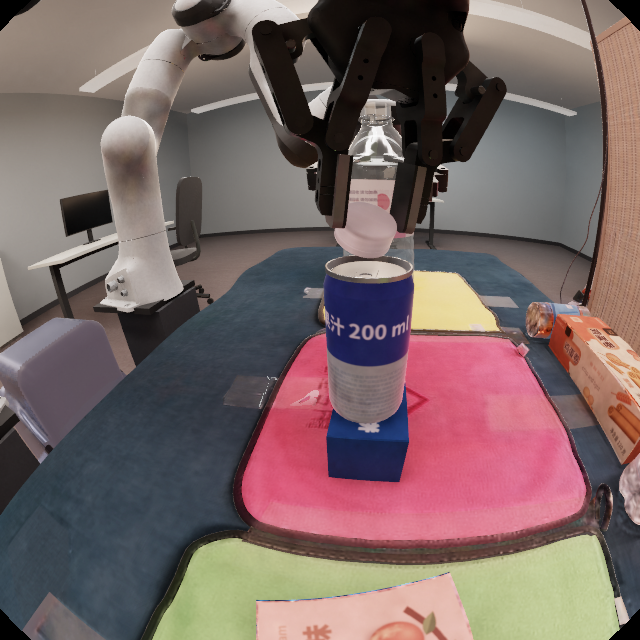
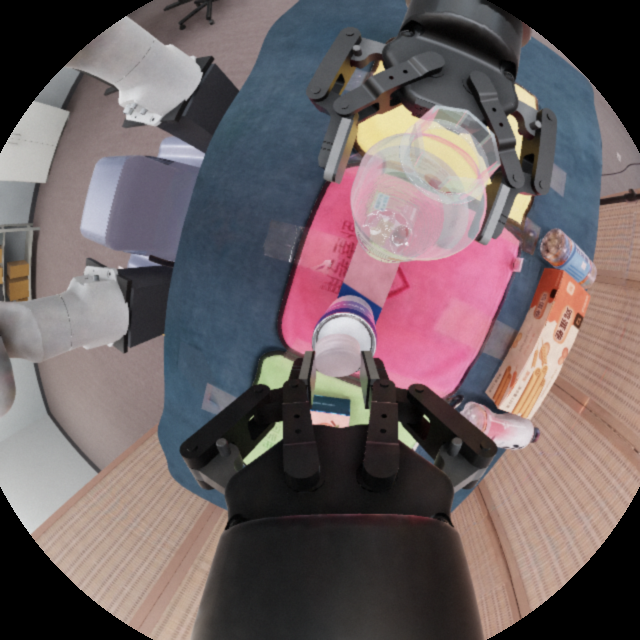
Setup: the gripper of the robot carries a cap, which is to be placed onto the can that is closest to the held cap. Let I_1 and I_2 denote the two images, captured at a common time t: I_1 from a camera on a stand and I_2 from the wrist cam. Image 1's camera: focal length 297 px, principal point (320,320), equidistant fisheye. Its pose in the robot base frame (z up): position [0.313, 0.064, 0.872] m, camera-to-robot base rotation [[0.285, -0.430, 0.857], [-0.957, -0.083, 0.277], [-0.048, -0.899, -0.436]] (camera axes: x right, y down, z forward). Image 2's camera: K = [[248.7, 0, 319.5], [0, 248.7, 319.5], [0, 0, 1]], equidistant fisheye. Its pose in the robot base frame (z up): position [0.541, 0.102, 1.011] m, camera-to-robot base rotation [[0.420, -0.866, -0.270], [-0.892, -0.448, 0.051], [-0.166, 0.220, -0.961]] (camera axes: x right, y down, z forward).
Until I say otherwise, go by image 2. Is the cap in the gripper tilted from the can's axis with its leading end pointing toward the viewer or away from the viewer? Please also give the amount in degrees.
toward, 30 deg
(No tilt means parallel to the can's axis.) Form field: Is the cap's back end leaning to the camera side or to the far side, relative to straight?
The back end leans 30° to the far side.
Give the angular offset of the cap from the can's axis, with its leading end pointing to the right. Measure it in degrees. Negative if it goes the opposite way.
-14
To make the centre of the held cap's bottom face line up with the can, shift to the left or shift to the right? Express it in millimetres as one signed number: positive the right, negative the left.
+3.8
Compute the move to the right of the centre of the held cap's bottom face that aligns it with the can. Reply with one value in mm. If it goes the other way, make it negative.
+3.8
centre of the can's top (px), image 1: (369,268)
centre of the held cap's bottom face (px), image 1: (362,238)
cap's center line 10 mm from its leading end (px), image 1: (367,224)
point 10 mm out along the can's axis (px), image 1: (369,252)
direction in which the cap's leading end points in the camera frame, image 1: [-0.17, 0.54, 0.82]
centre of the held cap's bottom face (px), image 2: (337,348)
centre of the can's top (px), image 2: (343,343)
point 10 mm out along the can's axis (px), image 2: (342,347)
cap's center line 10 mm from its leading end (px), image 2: (337,359)
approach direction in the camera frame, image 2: [0.17, -0.22, 0.96]
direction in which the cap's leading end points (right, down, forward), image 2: [0.01, -0.70, 0.71]
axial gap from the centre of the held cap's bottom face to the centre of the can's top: 17.9 mm
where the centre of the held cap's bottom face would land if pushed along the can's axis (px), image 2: (339,341)
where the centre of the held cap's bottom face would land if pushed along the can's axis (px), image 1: (362,268)
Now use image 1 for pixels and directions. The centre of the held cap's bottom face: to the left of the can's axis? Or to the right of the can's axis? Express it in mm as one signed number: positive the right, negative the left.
-3.9
